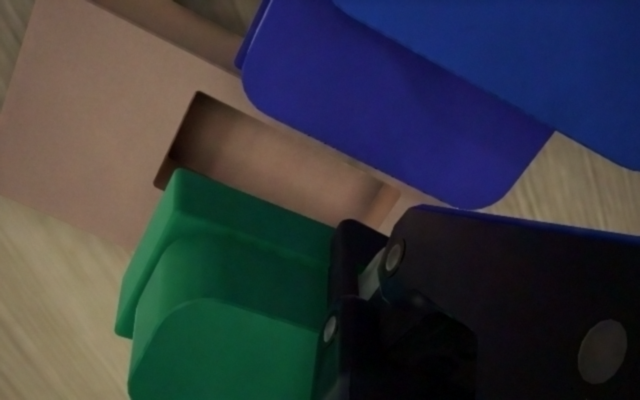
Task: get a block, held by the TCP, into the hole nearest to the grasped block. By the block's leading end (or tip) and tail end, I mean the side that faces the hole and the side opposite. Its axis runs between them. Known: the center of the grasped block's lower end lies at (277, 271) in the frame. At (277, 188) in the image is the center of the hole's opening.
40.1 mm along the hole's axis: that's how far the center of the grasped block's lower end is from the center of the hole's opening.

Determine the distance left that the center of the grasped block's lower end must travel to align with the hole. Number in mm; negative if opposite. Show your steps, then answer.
Leading end at (277, 271), hole at (277, 188)
Gap along the axis ≈ 40.1 mm
Pushed straight in, it lands at (288, 188)
Its miss has a component of 11.2 px right
Scale that way ≈ 3.51 px/mm
Offset = 11.2 / 3.51 = 3.2 mm
=> 3.2

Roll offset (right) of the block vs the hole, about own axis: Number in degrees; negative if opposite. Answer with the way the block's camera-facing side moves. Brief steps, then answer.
Across its leading end, its midline runs from (147, 225) to (389, 309)
Matched to the hole, that would run from (146, 227) to (390, 308)
So it's rolled about 1° right
=> 1

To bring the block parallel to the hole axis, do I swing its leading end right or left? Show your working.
Leading end at (277, 271)
30 mm back along its center line: (295, 362)
If it were straight, that would be at (265, 363)
The difference has a component of 29.6 px right
At about 5.22 px/mm, that's 29.6 / 5.22 = 5.7 mm
Its tail end leans asin(5.7 / 30) = 11° that way, so its leading end points left
=> right

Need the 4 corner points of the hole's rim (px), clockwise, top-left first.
(196, 88), (403, 191), (347, 274), (151, 185)

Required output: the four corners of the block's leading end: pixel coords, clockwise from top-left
(176, 165), (423, 261), (357, 355), (120, 281)

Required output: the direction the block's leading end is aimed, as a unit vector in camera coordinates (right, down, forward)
[-0.17, -0.49, 0.86]

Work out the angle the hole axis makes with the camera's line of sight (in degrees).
29

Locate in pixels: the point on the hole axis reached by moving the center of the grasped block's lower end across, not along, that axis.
(263, 271)
